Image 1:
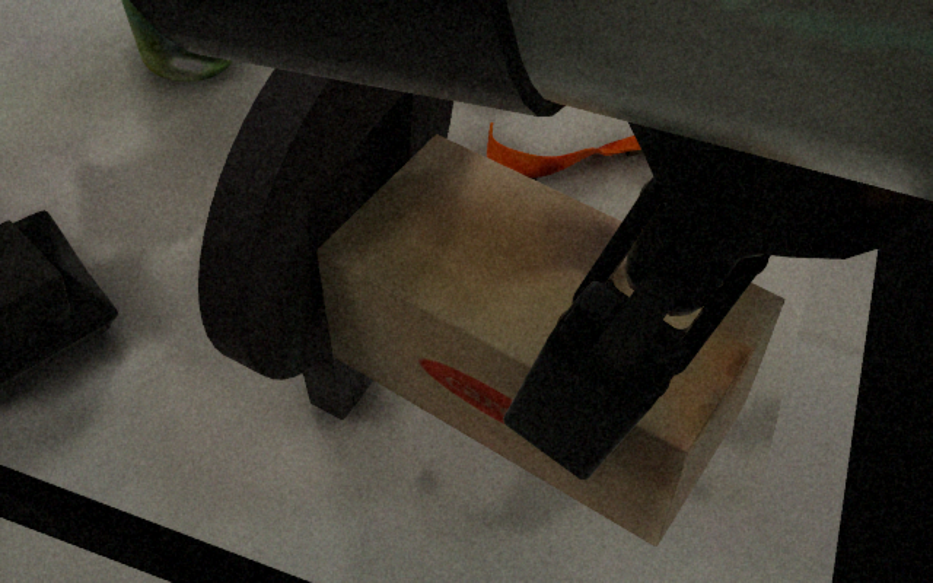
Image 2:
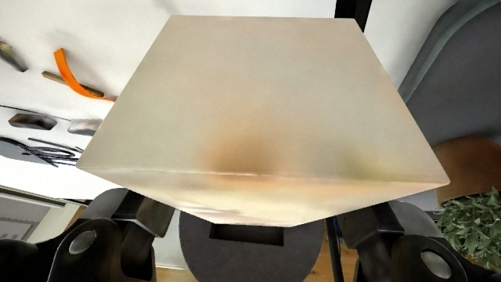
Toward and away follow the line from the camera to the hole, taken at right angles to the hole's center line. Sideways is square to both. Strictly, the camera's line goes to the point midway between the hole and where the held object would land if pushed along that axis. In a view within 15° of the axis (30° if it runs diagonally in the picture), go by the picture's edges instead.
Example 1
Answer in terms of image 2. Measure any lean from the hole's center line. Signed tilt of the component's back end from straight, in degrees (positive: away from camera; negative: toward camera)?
-6°
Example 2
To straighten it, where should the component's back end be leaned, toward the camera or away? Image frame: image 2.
It should be leaned away from the camera.
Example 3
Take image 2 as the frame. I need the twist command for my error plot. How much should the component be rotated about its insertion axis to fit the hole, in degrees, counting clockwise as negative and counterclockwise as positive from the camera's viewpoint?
-3°
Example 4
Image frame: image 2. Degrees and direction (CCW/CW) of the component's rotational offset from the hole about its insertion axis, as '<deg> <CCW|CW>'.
3 CCW
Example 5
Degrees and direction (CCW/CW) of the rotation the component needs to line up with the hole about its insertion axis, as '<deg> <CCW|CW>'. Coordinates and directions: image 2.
3 CW
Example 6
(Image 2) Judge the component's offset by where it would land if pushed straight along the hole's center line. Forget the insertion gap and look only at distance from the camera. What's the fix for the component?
Move it toward the camera.
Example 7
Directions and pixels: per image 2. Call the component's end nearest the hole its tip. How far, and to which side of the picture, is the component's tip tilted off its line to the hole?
4° to the left
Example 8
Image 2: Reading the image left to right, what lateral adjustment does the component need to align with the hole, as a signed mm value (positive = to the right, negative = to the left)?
-10 mm
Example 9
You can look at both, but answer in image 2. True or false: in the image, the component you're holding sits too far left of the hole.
False
